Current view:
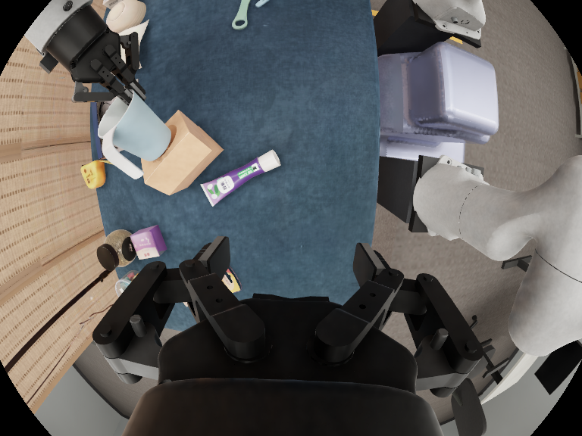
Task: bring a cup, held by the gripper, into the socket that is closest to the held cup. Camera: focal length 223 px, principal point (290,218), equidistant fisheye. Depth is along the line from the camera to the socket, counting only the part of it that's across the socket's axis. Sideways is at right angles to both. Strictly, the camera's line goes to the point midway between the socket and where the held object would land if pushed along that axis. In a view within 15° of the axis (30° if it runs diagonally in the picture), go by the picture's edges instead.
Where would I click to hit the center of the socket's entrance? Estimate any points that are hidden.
(162,141)

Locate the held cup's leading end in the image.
(157,144)

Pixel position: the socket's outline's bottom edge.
(151,159)

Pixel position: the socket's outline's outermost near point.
(169,146)

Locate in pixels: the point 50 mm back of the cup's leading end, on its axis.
(137,129)

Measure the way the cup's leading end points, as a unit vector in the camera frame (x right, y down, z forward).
[0.21, 0.23, 0.95]

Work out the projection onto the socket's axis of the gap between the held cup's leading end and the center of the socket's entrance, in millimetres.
8.3 mm

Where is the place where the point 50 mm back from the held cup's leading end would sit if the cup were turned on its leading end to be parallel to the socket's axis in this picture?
(135,129)

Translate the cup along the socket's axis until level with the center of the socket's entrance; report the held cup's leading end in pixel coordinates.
(160,146)

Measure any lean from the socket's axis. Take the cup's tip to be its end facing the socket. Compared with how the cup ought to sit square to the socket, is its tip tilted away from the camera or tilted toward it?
Away from the camera

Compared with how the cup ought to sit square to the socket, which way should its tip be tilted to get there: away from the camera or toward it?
Toward it

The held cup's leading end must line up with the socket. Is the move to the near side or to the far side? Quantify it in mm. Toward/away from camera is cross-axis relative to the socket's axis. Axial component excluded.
Can't tell exactly from this view: somewhere between 8.0 mm to the near side and 10.0 mm to the far side. I'd look again from closer, or from another side.
